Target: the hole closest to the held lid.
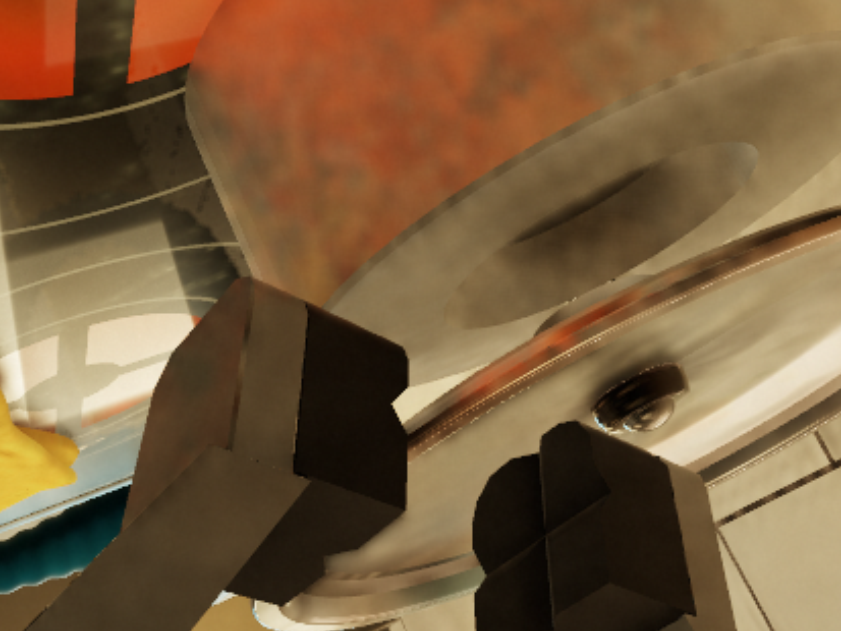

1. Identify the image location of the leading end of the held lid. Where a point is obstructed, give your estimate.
x=596, y=314

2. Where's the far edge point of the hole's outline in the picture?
x=618, y=276

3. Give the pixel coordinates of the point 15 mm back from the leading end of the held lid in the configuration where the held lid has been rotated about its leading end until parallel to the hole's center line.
x=659, y=429

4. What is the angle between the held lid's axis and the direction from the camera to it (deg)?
72.0 degrees

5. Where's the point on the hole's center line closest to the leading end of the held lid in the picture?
x=629, y=291

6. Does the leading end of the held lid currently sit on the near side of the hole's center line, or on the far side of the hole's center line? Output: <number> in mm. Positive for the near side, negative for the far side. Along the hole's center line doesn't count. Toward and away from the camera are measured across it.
-2.3

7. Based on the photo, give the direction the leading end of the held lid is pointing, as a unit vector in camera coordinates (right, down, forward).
[-0.40, -0.80, 0.44]

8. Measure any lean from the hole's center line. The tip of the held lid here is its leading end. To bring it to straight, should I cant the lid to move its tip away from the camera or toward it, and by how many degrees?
Tip toward the camera, 6.7°

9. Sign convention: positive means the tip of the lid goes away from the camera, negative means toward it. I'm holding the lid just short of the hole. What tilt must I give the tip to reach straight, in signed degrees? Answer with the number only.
-6.7

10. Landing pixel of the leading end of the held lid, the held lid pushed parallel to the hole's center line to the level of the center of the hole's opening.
x=570, y=265

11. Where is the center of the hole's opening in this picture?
x=602, y=242

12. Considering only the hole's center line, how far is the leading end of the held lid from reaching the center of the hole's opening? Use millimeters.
6.8 mm

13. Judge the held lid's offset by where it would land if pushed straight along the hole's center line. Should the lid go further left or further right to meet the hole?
right

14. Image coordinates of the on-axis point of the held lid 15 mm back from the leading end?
x=657, y=427
